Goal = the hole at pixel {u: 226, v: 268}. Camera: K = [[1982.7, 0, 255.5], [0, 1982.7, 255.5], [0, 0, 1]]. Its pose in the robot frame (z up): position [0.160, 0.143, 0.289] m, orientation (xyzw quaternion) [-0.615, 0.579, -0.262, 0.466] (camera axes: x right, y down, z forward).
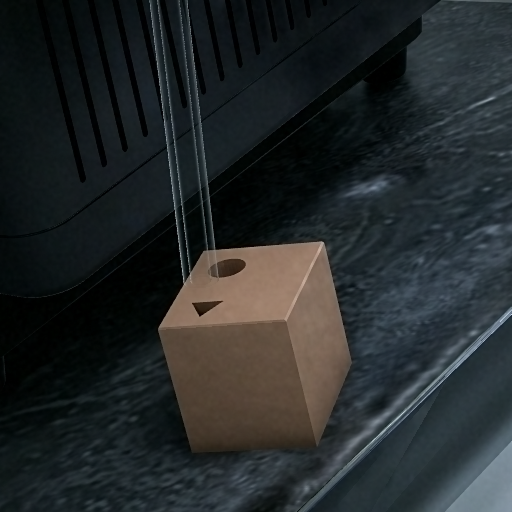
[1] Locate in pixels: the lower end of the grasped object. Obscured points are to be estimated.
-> x=201, y=281
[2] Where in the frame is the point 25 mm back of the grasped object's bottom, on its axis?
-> x=191, y=200
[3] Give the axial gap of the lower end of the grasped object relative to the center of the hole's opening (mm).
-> 0.8
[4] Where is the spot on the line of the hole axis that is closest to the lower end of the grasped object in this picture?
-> x=226, y=265
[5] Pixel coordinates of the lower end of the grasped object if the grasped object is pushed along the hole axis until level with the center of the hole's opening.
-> x=201, y=283
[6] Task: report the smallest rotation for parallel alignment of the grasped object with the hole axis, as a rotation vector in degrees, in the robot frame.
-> [-6, -4, 0]
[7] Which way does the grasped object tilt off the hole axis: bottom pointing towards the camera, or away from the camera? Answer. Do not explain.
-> towards
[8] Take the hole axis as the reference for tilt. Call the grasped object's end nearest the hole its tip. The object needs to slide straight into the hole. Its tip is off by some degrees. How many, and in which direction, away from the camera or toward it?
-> 2.1 degrees, toward the camera.
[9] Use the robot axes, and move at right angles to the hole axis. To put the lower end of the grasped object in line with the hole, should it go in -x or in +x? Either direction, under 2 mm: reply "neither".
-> +x
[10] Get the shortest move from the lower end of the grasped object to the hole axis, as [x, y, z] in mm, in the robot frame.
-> [8.2, -5.8, 0.0]
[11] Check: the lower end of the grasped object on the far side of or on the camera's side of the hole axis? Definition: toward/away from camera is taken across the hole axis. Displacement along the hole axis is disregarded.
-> camera's side
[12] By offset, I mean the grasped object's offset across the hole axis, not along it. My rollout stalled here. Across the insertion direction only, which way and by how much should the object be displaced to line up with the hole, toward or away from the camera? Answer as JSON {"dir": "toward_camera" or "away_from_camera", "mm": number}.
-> {"dir": "away_from_camera", "mm": 5.9}
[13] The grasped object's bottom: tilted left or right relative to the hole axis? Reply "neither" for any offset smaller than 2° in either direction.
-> left
